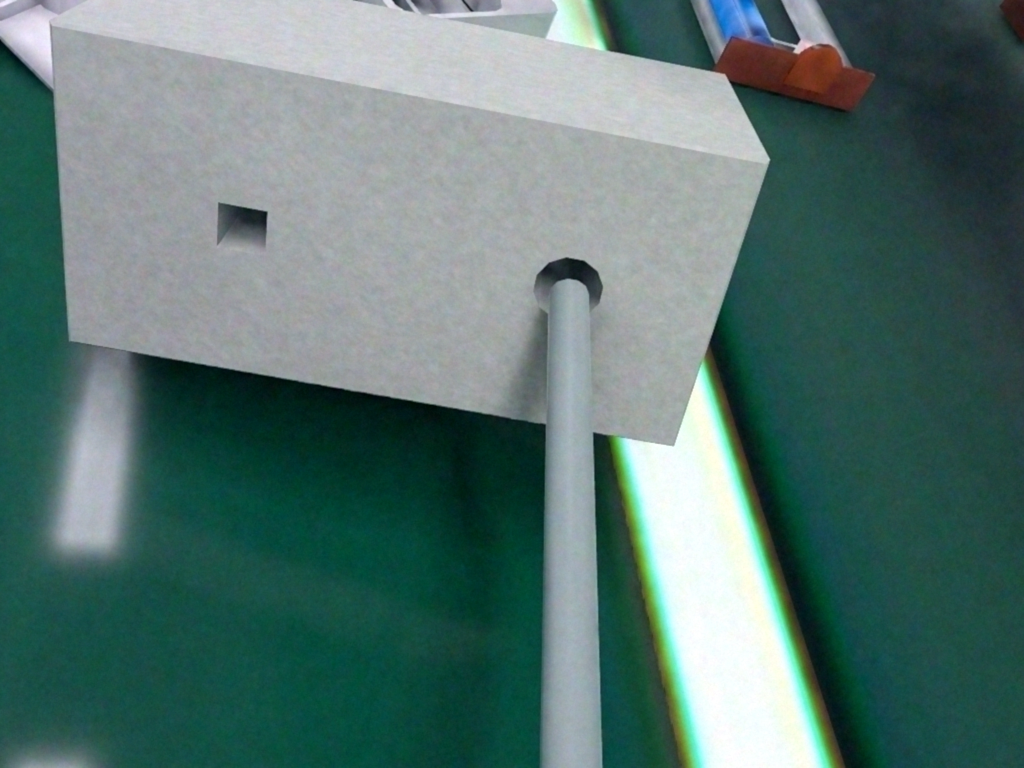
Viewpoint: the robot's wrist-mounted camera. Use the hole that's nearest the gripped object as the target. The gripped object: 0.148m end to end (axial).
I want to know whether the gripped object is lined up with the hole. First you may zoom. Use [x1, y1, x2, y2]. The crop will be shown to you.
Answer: [470, 190, 700, 420]
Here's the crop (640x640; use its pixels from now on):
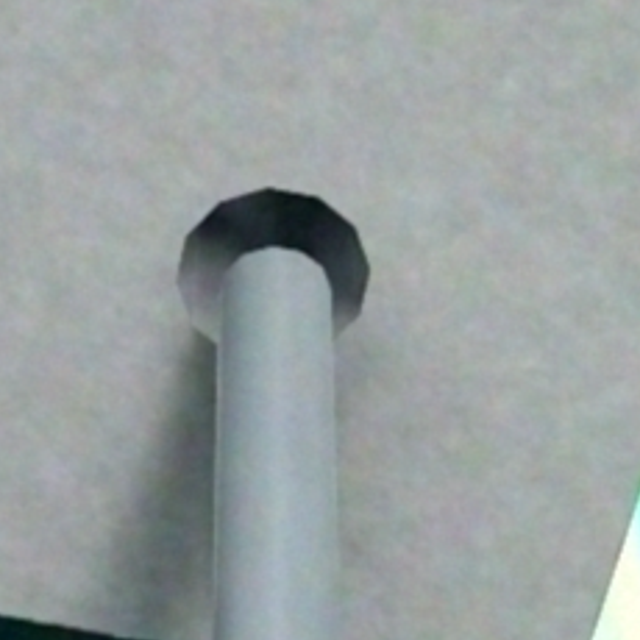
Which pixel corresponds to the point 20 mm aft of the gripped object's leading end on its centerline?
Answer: [275, 509]
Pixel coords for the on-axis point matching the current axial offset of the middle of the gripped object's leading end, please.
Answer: [273, 291]
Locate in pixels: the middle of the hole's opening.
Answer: [273, 276]
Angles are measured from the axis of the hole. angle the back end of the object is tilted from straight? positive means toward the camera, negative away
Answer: -11°
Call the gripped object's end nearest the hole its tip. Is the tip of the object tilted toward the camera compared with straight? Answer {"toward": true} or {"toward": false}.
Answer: {"toward": true}
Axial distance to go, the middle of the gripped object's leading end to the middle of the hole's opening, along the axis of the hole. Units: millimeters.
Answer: 2.1 mm
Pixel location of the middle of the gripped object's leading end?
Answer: [274, 292]
